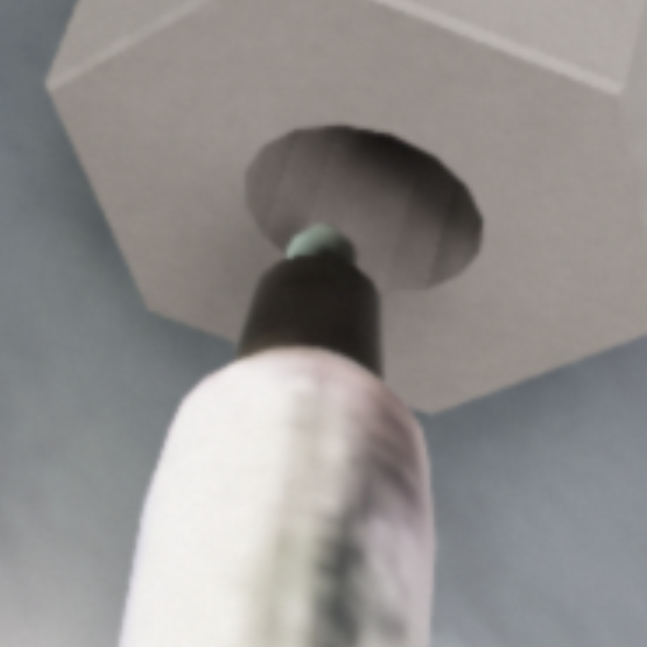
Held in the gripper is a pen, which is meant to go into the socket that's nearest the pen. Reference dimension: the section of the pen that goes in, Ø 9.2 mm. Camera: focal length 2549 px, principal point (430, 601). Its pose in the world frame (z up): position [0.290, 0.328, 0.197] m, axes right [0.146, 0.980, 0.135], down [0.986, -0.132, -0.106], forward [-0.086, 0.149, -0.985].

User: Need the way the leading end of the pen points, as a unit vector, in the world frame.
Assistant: [-0.78, 0.25, -0.57]

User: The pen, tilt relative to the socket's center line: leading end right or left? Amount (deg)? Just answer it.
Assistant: 7 degrees left

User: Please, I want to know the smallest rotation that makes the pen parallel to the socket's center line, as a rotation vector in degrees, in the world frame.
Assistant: [7, 10, -6]

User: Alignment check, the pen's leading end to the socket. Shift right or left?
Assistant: Right

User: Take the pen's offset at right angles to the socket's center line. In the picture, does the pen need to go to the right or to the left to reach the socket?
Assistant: It needs to go to the right.

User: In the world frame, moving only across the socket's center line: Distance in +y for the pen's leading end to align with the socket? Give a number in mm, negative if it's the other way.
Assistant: 2

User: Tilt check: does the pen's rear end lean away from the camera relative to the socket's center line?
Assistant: No

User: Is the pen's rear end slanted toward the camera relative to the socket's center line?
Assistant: Yes

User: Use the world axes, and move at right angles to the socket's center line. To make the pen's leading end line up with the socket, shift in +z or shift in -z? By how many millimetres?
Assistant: 2 mm +z

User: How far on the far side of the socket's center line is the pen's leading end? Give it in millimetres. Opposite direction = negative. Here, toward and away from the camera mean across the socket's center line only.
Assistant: 3

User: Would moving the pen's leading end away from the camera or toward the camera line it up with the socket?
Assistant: Toward
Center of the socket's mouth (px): (363, 212)
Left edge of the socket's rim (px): (244, 174)
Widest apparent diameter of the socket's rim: 243 px
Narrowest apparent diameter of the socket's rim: 154 px
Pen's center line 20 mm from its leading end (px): (297, 461)
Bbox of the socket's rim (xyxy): [245, 124, 483, 292]
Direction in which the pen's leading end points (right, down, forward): [0.05, -0.74, 0.67]
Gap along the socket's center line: 1 mm
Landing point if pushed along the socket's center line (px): (327, 227)
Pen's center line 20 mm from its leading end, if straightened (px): (245, 492)
